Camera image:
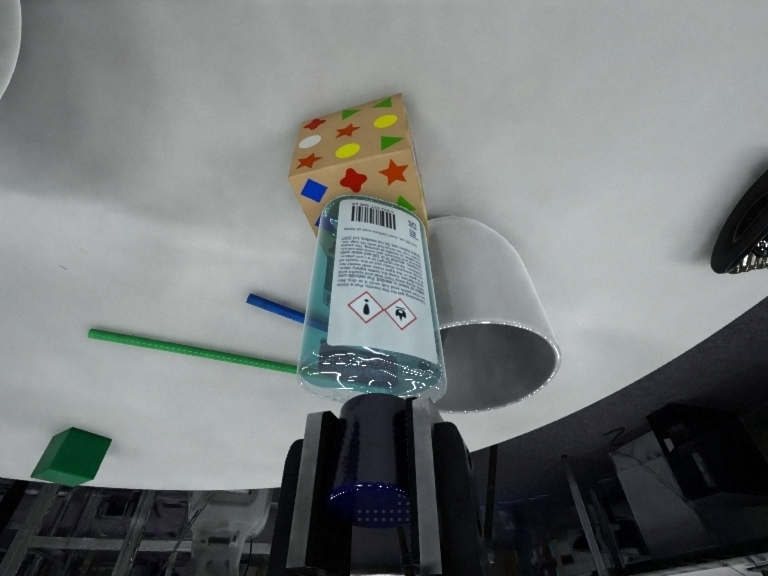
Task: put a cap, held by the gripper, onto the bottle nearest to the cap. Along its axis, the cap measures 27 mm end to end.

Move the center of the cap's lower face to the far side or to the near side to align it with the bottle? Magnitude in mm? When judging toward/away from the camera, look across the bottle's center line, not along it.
0 mm
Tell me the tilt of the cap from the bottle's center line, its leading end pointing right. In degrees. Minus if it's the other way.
4
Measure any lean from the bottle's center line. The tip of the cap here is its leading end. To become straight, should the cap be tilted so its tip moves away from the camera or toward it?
It should be tilted so its tip moves toward the camera.
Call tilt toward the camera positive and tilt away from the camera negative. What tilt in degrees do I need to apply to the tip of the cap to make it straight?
+10°
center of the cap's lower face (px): [379, 416]
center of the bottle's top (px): [373, 398]
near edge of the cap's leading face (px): [379, 391]
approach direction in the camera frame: [-0.02, -0.73, 0.68]
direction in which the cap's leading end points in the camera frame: [0.05, -0.61, 0.79]
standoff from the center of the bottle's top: 6 mm
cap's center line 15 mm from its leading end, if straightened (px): [379, 468]
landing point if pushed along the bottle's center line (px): [378, 398]
